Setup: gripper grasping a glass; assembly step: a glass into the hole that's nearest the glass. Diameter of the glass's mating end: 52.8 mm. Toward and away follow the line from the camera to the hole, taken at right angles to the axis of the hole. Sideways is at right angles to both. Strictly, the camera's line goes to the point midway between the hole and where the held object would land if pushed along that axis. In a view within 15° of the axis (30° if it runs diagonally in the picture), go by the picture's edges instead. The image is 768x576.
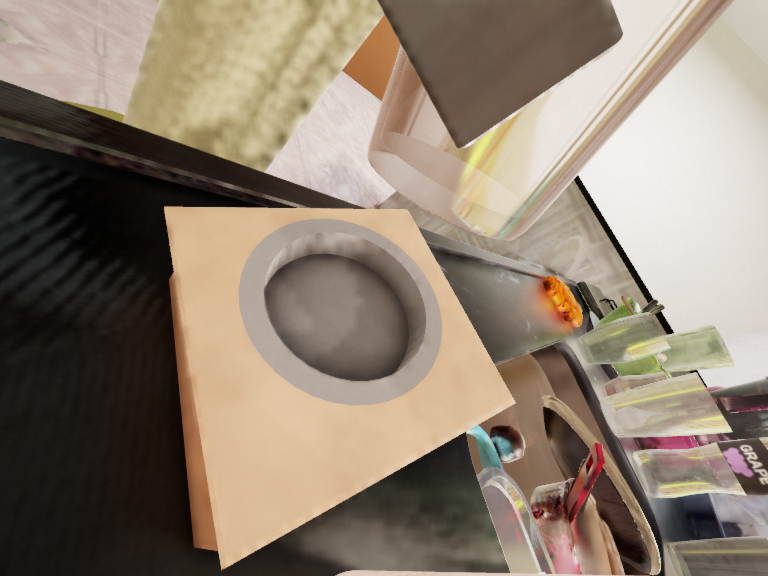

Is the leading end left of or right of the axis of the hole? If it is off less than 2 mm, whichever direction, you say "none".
right
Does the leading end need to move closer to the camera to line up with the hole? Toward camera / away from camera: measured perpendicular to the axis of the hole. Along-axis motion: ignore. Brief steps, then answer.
Leading end at [443, 193], hole at [353, 297]
Gap along the axis ≈ 33.7 mm
Pushed straight in, it lands at [394, 259]
Its miss has a component of 54.0 px farther from the camera
Scale that way ≈ 2.08 px/mm
Offset = 54.0 / 2.08 = 26.0 mm
Final answer: yes
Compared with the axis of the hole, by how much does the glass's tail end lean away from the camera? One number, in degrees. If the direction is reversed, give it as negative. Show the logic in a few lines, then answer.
Leading end at [443, 193]
10 mm back along its center line: [461, 161]
If it were straight, that would be at [464, 166]
The difference has a component of 3.8 px farther from the camera
At about 1.53 px/mm, that's 3.8 / 1.53 = 2.5 mm
Its tail end leans asin(2.5 / 10) = 14° that way, so its leading end points closer to the camera
Final answer: 14
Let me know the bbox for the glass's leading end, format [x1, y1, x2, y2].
[365, 151, 517, 243]
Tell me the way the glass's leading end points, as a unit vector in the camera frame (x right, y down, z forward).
[-0.40, 0.73, 0.55]
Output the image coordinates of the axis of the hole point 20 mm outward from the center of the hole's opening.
[377, 260]
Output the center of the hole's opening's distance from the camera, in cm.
10.1 cm
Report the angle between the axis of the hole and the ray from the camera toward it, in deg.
37 degrees
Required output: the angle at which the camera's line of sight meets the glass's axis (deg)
76 degrees
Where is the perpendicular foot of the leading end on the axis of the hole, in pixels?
[400, 227]
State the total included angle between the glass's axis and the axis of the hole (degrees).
16 degrees
